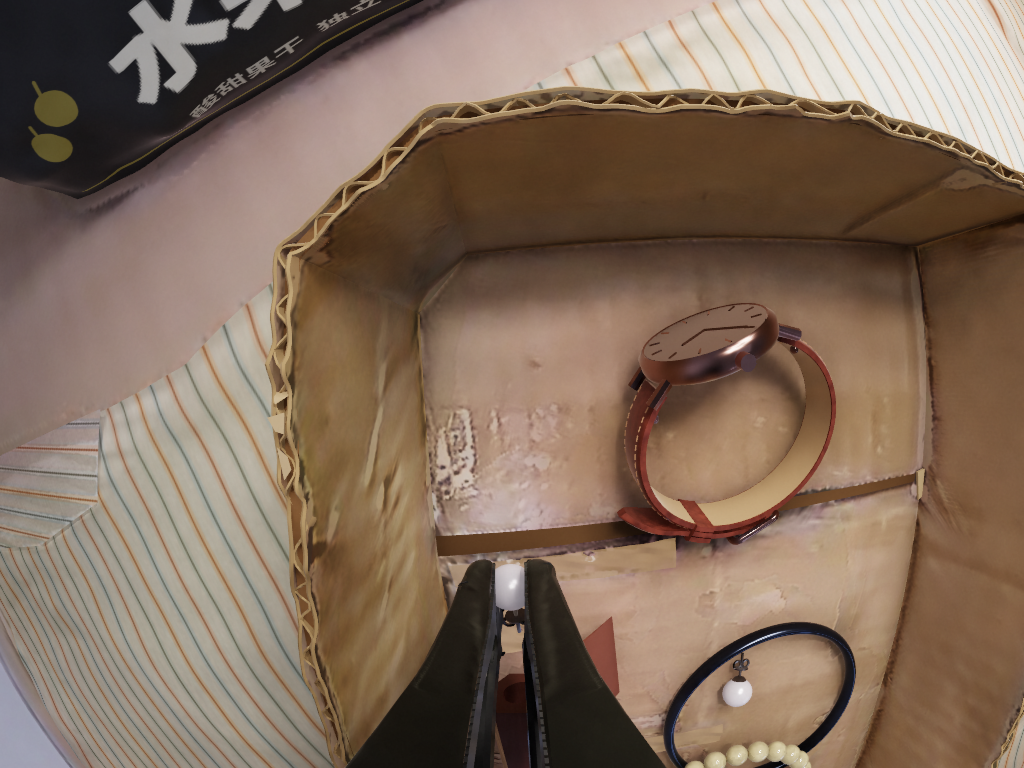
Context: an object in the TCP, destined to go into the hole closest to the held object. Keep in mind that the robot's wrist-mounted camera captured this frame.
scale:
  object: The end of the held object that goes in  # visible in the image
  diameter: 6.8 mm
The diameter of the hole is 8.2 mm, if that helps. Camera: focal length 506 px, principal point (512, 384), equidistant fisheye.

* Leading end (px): (519, 632)
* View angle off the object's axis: 44 degrees
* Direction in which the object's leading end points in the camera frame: [0.14, 0.94, 0.32]
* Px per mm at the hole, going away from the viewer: 2.5
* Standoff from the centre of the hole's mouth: 18 mm
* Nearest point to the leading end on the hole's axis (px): (507, 630)
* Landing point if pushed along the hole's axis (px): (531, 694)
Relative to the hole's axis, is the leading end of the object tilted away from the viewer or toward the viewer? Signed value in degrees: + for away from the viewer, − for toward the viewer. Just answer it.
15
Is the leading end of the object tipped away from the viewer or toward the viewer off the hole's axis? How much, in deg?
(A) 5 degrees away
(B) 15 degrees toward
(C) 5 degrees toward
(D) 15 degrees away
D
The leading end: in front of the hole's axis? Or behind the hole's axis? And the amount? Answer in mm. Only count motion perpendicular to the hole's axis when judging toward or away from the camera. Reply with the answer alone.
In front, 2 mm
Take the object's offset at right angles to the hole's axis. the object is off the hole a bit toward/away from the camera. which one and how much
toward, 2 mm
